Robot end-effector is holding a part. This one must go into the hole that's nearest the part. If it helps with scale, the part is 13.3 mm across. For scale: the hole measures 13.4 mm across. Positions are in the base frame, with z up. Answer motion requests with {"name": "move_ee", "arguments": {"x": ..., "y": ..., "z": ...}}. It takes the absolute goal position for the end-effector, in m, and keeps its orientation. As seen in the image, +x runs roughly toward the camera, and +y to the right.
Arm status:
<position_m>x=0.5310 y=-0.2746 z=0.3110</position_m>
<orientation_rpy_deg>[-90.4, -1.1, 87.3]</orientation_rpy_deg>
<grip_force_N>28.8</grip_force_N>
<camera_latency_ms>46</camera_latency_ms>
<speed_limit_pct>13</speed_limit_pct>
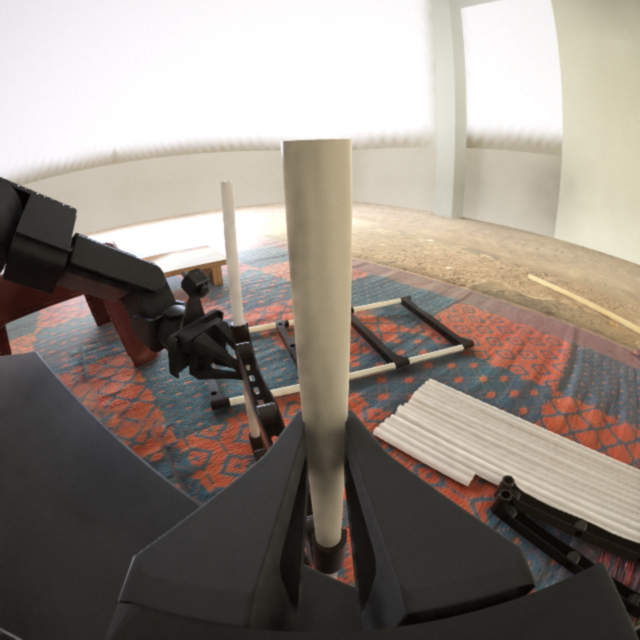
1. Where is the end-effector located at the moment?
x=0.5310 y=-0.2746 z=0.3110
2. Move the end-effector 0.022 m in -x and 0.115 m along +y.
{"name": "move_ee", "arguments": {"x": 0.5090, "y": -0.1596, "z": 0.3110}}
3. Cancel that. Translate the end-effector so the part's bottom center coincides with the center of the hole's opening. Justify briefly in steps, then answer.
Now at x=0.5310 y=-0.2746 z=0.3110
Move by x=0.0001 y=0.0004 z=-0.0017
x: 0.5310 + 0.0001 = 0.5311
y: -0.2746 + 0.0004 = -0.2742
z: 0.3110 - 0.0017 = 0.3093
Answer: {"name": "move_ee", "arguments": {"x": 0.5311, "y": -0.2742, "z": 0.3093}}
